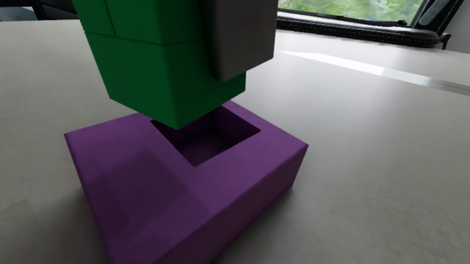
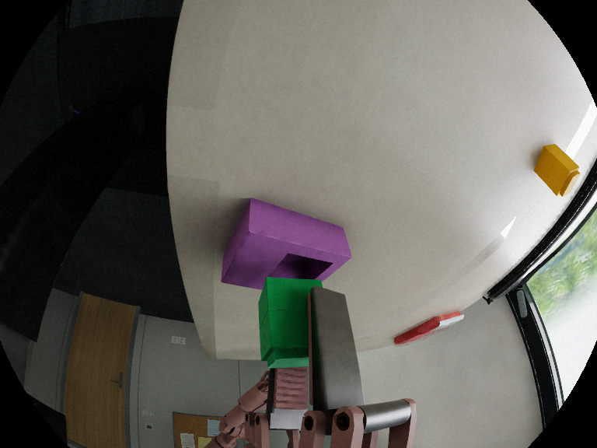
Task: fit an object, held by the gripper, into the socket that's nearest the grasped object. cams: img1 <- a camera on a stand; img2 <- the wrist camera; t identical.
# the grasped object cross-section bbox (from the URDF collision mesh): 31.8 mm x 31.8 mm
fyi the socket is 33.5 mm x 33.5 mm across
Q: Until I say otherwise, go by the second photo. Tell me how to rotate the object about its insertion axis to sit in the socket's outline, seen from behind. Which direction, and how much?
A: Clockwise, 12.8 degrees
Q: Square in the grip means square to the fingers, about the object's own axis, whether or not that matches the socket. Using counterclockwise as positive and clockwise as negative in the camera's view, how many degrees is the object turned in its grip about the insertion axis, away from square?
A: +13.6°
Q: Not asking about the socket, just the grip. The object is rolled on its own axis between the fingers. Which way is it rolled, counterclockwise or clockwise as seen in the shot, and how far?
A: Counterclockwise, 13.6°
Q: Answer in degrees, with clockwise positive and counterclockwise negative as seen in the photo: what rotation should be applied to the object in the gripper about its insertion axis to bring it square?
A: +13.6°
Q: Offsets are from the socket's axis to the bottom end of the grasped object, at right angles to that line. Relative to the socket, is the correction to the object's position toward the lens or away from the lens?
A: Away from the lens
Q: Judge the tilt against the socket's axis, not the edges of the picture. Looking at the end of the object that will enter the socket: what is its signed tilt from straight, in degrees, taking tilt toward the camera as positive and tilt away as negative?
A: -4.2°
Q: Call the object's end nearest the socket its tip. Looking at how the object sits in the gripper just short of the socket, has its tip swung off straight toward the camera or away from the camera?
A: Its tip has swung 4.2° away from the camera.
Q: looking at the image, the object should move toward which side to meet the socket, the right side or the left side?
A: the right side
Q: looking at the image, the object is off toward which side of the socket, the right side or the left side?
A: the left side
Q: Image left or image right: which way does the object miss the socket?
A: Image left
